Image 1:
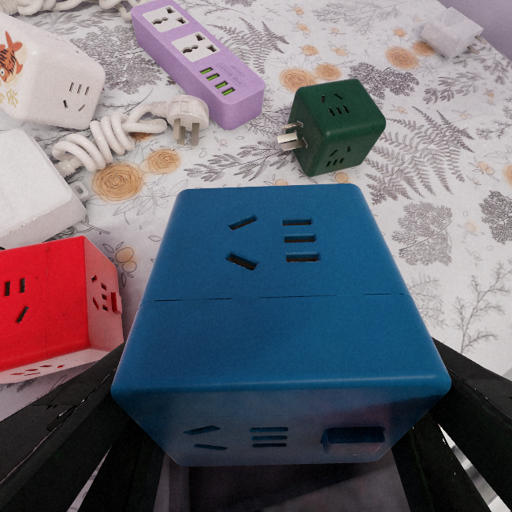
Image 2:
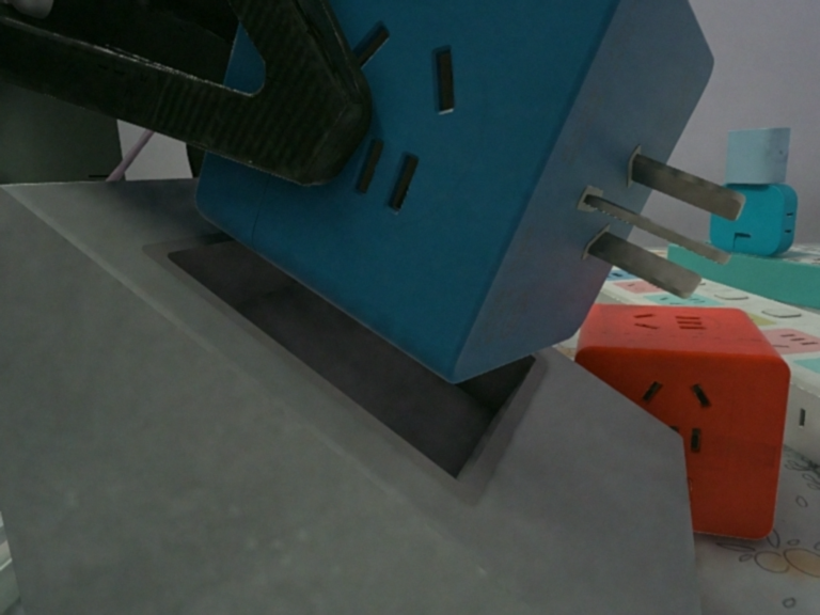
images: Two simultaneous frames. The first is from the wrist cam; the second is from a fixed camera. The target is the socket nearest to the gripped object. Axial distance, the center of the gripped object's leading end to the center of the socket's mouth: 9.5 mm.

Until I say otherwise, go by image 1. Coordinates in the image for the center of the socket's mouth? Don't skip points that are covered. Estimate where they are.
(264, 383)
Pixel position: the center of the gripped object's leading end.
(273, 365)
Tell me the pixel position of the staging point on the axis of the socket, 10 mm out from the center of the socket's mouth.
(263, 367)
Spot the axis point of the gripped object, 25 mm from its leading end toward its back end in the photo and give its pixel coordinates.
(272, 329)
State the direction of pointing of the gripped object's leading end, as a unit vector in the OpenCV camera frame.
[0.03, 0.75, 0.66]
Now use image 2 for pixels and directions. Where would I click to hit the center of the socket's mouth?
(383, 316)
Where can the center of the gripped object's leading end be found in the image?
(399, 283)
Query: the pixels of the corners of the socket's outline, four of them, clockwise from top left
(161, 253), (339, 220), (536, 359), (462, 485)
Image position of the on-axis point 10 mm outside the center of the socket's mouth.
(406, 277)
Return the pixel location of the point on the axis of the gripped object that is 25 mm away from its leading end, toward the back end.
(447, 163)
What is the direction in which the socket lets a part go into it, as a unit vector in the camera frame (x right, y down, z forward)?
[-0.48, 0.79, 0.39]
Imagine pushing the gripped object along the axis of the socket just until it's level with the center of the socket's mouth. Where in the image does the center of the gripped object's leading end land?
(377, 321)
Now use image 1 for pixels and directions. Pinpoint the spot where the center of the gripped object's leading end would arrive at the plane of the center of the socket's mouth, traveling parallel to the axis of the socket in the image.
(273, 380)
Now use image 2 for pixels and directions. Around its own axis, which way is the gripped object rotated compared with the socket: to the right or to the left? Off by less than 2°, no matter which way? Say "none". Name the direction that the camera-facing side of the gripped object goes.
left
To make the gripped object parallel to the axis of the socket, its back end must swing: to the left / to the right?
right
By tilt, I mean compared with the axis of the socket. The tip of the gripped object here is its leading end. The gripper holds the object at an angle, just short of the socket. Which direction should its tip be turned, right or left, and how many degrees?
Left, 8.2 degrees
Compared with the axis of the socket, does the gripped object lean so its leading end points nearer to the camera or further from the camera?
nearer
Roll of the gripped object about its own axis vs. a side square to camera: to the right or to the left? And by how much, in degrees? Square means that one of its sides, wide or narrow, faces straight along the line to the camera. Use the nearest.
left, 29.8°
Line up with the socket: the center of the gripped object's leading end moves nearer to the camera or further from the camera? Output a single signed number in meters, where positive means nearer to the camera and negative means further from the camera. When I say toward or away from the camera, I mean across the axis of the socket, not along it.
-0.0036
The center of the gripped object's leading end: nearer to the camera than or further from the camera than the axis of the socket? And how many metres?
nearer, 0.0036 m
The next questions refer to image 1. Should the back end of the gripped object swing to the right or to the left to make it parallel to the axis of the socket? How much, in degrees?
0.0°
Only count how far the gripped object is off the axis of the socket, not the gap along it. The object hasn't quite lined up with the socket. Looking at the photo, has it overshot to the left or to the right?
It has overshot to the right.
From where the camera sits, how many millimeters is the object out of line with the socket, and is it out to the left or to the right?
3.5 mm, to the right
